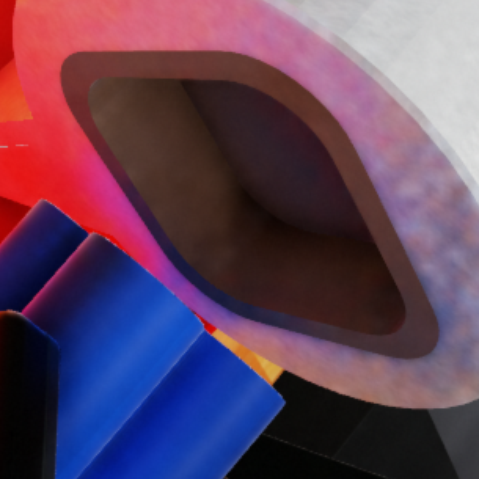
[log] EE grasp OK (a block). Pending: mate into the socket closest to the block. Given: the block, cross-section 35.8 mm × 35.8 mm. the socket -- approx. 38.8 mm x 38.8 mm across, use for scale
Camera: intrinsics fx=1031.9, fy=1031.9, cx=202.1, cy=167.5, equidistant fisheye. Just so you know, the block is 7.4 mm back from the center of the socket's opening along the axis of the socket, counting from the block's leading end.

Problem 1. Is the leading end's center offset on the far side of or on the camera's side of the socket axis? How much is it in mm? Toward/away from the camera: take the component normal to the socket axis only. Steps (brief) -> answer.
Leading end at x=160, y=299, socket at x=240, y=208
Gap along the axis ≈ 7.4 mm
Pushed straight in, it lands at x=193, y=260
Its miss has a component of 69.6 px away from the camera
Scale that way ≈ 3.32 px/mm
Offset = 69.6 / 3.32 = 21.0 mm
Answer: 21.0 mm to the far side

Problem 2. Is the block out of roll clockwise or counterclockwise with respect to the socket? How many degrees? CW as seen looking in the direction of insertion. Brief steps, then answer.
Across its leading end, its midline runs from x=72, y=215 to x=237, y=371
Matched to the socket, that would run from x=76, y=218 to x=233, y=368
So it's rolled about 4° counterclockwise
Answer: 4° counterclockwise

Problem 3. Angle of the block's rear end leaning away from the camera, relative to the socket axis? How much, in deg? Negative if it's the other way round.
16

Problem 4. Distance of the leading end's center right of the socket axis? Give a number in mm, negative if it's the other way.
-0.2

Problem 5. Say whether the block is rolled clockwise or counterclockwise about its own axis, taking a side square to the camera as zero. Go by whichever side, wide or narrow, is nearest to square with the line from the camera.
clockwise
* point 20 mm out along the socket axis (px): x=134, y=332
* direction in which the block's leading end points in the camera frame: [0.64, -0.74, 0.20]
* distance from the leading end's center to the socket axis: 21.0 mm
